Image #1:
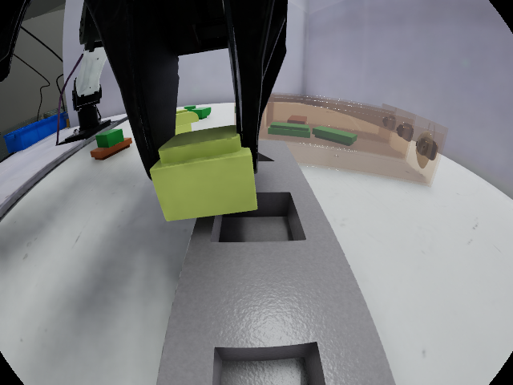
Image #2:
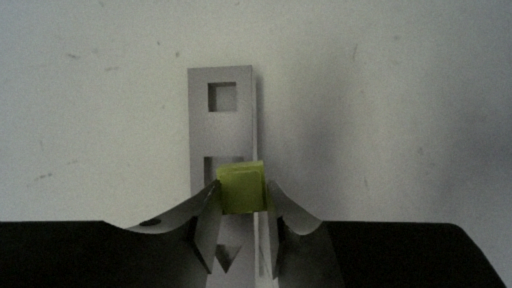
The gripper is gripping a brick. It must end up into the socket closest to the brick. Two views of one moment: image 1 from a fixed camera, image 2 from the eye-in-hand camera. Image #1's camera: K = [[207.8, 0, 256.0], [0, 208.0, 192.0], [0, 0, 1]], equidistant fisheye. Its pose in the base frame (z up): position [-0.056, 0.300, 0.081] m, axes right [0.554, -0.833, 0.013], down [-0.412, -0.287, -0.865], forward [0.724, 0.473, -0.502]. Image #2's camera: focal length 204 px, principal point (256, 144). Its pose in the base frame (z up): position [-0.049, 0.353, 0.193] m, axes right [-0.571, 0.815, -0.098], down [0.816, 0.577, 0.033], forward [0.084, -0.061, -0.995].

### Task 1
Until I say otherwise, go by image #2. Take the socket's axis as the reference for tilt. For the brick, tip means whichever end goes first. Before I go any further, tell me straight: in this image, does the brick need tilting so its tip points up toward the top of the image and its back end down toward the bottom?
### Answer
No
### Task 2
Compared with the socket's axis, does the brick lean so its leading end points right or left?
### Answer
Left
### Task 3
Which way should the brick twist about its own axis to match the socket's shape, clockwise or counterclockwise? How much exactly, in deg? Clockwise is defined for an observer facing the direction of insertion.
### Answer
4 degrees clockwise
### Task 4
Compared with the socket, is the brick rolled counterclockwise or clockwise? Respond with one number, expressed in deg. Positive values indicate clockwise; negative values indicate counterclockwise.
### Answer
-4
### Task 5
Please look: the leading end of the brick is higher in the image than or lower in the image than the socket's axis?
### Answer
Lower
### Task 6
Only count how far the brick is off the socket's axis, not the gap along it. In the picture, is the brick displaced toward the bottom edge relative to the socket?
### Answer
Yes
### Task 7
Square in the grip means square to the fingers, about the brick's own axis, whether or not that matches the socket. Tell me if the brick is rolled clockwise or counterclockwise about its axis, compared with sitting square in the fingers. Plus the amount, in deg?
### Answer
5 degrees counterclockwise
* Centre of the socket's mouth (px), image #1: (256, 213)
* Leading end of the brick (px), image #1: (213, 194)
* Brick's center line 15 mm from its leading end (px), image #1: (206, 158)
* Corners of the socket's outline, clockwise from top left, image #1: (219, 192), (290, 192), (306, 240), (209, 242)
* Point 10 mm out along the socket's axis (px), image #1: (257, 191)
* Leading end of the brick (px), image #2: (243, 182)
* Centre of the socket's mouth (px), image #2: (223, 176)
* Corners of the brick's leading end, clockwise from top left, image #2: (220, 164), (262, 160), (266, 201), (224, 204)
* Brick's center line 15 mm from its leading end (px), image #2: (242, 188)
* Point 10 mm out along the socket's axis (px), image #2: (220, 179)
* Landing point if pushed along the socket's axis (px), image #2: (244, 180)
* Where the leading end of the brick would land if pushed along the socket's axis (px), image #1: (215, 208)
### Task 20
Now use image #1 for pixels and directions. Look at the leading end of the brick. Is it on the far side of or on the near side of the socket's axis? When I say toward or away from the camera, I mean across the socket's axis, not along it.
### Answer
Far side
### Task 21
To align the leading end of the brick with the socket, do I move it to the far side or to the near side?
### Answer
Near side
